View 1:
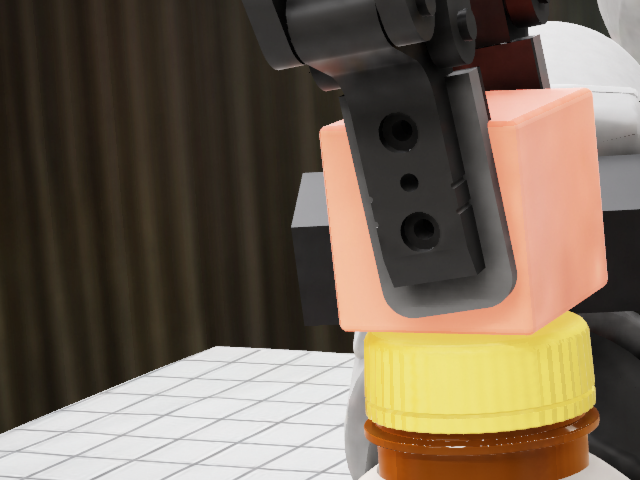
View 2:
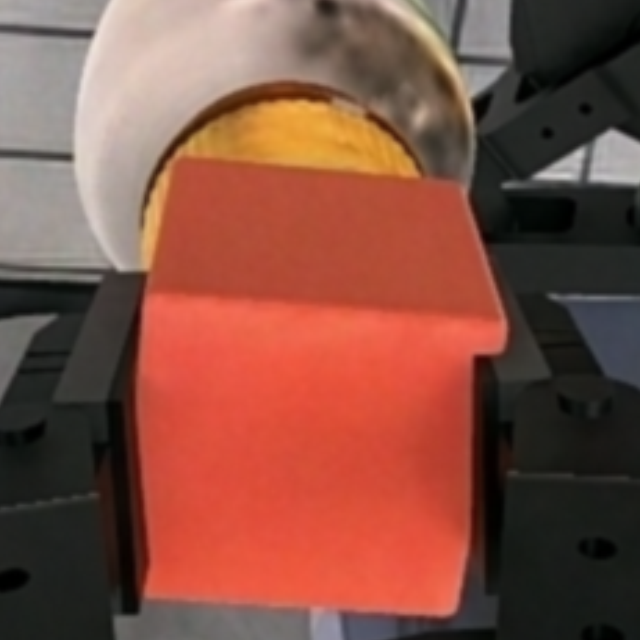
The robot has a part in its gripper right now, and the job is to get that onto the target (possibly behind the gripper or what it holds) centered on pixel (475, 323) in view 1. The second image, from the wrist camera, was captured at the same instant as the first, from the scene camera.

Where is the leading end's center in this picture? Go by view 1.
(476, 308)
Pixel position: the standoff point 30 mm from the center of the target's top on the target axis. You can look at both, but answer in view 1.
(465, 148)
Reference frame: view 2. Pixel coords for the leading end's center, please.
(303, 295)
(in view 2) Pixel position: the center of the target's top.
(296, 286)
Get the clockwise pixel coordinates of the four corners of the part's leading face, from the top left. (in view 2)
(172, 150), (464, 178), (423, 428), (151, 407)
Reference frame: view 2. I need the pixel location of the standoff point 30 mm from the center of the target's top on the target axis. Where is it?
(315, 427)
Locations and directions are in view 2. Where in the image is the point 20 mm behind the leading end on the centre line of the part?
(306, 384)
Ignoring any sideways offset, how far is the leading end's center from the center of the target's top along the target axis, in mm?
2.3 mm
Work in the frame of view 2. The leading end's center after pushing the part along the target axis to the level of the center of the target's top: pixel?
(302, 286)
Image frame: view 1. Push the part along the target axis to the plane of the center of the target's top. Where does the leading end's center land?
(477, 322)
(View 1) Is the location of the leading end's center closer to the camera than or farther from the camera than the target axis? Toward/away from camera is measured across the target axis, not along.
Farther
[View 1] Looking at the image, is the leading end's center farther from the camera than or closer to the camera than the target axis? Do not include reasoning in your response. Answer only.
Farther
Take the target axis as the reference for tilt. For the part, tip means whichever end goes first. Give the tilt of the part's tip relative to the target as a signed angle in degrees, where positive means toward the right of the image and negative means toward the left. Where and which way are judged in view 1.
+2°
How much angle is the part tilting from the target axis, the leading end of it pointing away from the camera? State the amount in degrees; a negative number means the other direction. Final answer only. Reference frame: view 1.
3
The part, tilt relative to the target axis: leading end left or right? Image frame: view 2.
Right
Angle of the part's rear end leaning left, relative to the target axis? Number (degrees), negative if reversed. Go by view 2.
3
